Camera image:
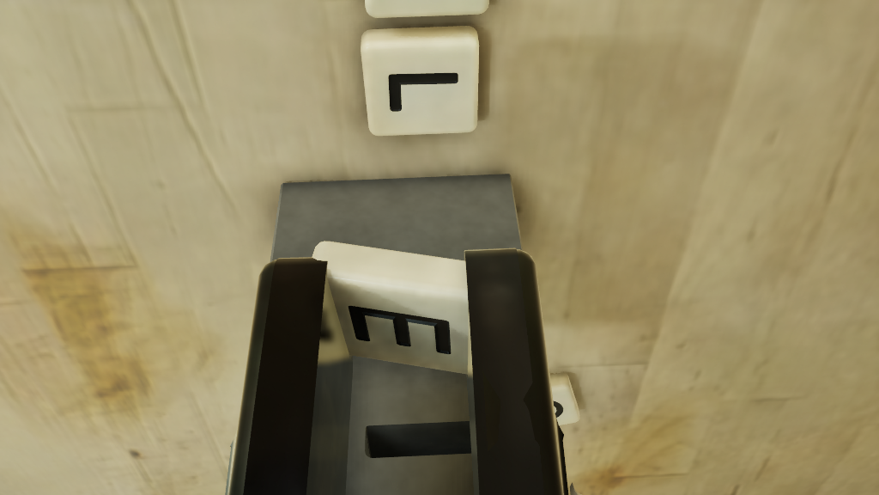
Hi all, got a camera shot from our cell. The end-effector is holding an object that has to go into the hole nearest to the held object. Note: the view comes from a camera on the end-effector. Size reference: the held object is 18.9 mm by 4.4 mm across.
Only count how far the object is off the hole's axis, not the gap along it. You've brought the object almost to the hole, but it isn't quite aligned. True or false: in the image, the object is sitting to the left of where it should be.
True
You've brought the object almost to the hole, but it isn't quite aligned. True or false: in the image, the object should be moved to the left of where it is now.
False
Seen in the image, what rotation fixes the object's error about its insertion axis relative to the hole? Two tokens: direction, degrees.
anticlockwise 13
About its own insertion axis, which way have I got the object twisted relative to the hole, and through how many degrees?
Clockwise, through 13 degrees.
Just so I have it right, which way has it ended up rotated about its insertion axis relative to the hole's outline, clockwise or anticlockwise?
Clockwise
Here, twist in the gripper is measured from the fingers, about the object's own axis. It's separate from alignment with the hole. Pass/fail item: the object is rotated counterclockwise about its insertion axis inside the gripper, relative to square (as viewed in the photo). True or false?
False
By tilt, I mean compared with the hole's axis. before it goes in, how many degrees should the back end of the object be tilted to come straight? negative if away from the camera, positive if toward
-9°
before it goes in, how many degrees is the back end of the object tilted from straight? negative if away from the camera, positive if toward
+9°
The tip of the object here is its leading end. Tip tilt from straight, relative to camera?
9° away from the camera.
